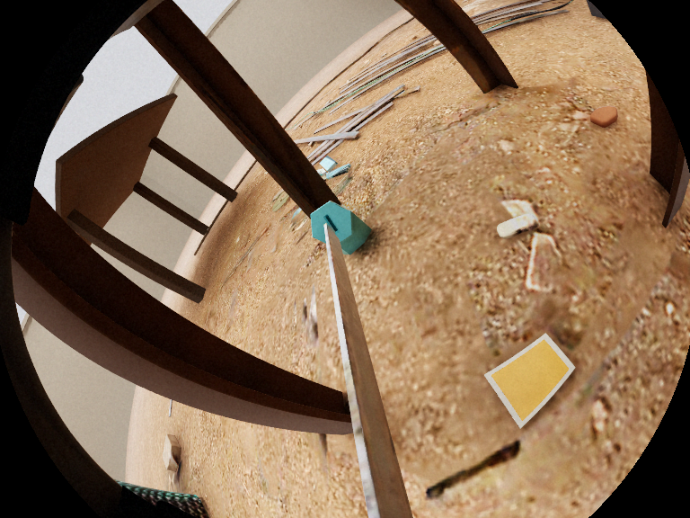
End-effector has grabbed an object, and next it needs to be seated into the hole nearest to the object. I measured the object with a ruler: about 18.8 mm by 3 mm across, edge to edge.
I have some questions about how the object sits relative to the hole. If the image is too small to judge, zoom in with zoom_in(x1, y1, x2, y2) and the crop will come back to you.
zoom_in(280, 170, 380, 270)
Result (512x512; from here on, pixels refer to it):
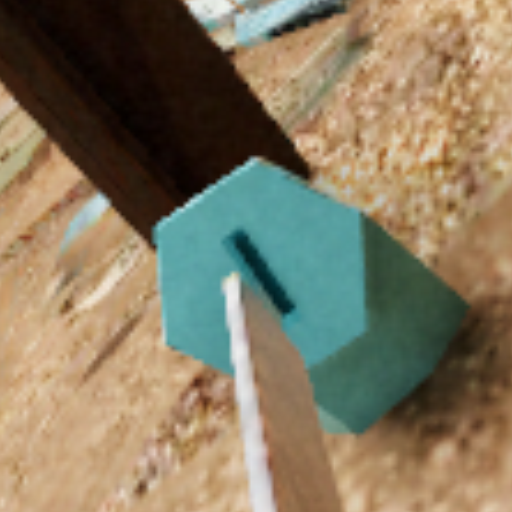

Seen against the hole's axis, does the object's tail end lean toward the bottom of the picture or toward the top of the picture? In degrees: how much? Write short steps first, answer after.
Leading end at [263, 319]
50 mm back along its center line: [291, 454]
If it were straight, that would be at [253, 387]
The difference has a component of 69.4 px toward the bottom of the picture
At about 7.79 px/mm, that's 69.4 / 7.79 = 8.9 mm
Its tail end leans asin(8.9 / 50) = 10° that way, so its leading end points toward the top of the picture
Answer: down, 10°

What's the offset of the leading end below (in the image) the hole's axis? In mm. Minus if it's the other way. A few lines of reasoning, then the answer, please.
Leading end at [263, 319], hole at [261, 279]
Gap along the axis ≈ 28.4 mm
Pushed straight in, it lands at [267, 294]
Its miss has a component of 14.4 px toward the bottom of the picture
Scale that way ≈ 5.37 px/mm
Offset = 14.4 / 5.37 = 2.7 mm
Answer: 2.7

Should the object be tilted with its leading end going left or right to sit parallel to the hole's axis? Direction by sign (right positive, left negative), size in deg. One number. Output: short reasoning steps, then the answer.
Leading end at [263, 319]
50 mm back along its center line: [291, 454]
If it were straight, that would be at [253, 387]
The difference has a component of 36.6 px right
At about 8.03 px/mm, that's 36.6 / 8.03 = 4.6 mm
Its tail end leans asin(4.6 / 50) = 5° that way, so its leading end points left
Answer: 5

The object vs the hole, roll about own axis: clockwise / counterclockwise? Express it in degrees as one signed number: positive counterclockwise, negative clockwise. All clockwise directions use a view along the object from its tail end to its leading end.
2

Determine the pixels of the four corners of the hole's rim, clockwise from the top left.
[219, 240], [241, 226], [303, 318], [282, 332]

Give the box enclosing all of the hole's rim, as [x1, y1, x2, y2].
[219, 226, 303, 332]

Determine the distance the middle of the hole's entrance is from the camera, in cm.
23.2 cm

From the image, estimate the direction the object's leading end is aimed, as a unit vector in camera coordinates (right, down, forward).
[-0.12, -0.44, 0.89]

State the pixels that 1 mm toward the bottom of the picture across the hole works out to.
5.4
